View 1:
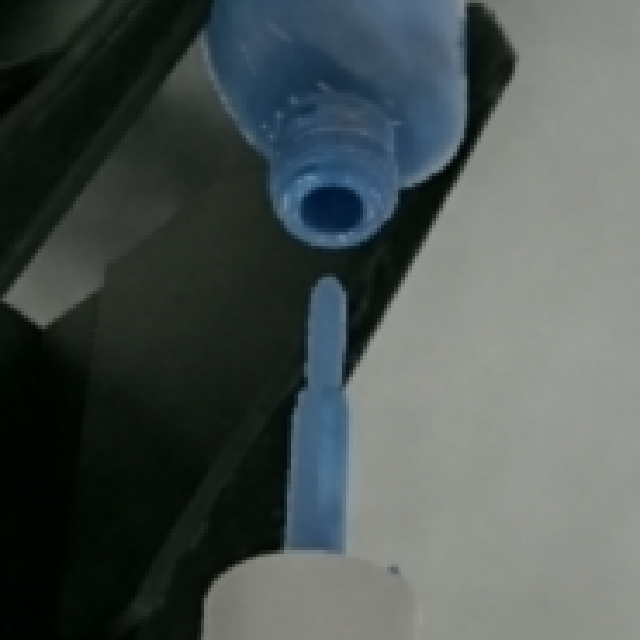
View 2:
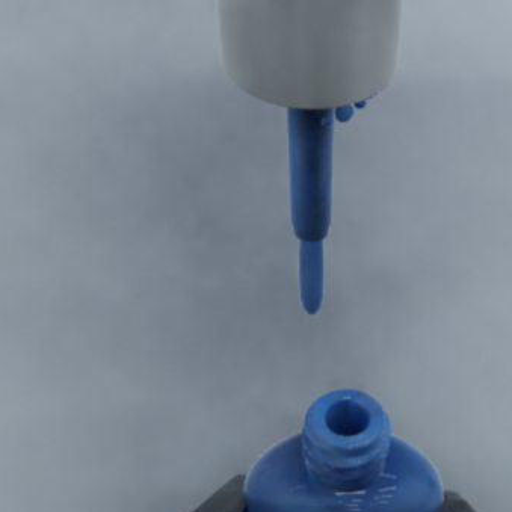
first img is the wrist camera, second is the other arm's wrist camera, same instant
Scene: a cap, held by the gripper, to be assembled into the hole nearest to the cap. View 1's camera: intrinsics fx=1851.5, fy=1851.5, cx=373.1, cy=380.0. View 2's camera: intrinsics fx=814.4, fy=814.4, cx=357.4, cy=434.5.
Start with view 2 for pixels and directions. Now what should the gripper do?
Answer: Shift the cap 5 mm right and 5 mm towards the camera. Then push it straight in.
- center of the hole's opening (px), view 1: (332, 210)
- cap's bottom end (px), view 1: (329, 281)
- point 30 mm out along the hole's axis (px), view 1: (326, 453)
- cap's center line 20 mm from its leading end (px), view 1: (320, 461)
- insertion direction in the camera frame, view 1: [0.00, -0.77, 0.64]
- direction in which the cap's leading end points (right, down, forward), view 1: [0.02, -0.77, 0.63]
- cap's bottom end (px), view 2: (311, 310)
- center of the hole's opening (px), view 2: (347, 417)
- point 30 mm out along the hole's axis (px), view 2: (356, 254)
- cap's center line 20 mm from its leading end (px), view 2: (310, 182)
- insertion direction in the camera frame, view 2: [-0.05, 0.58, 0.81]
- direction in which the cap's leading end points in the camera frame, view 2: [-0.04, 0.57, 0.82]
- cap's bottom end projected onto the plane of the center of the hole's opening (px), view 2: (311, 389)
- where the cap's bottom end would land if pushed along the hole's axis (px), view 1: (332, 156)

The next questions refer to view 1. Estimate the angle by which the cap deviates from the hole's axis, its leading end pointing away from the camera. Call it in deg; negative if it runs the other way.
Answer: -1
